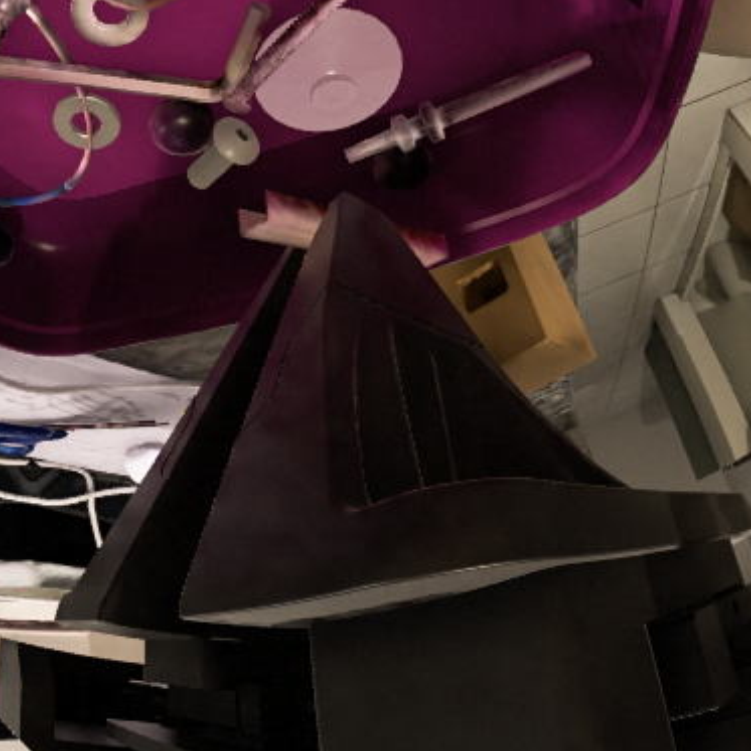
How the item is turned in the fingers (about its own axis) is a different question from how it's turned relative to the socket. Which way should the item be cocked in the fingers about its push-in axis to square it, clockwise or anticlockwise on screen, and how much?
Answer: anticlockwise, 14°
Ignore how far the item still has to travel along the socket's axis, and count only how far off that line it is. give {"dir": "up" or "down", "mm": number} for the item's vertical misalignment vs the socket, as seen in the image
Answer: {"dir": "up", "mm": 2}
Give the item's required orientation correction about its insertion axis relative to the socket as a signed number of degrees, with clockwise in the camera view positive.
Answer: -11°
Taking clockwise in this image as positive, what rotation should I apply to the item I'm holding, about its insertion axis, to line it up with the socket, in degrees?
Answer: -11°
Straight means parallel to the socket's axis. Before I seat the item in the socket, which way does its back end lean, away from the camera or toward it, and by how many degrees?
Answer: Toward the camera, by 4 degrees.
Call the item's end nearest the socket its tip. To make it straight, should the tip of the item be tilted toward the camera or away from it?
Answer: The tip should be tilted 4° toward the camera.
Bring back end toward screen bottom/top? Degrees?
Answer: Toward screen top, 9°
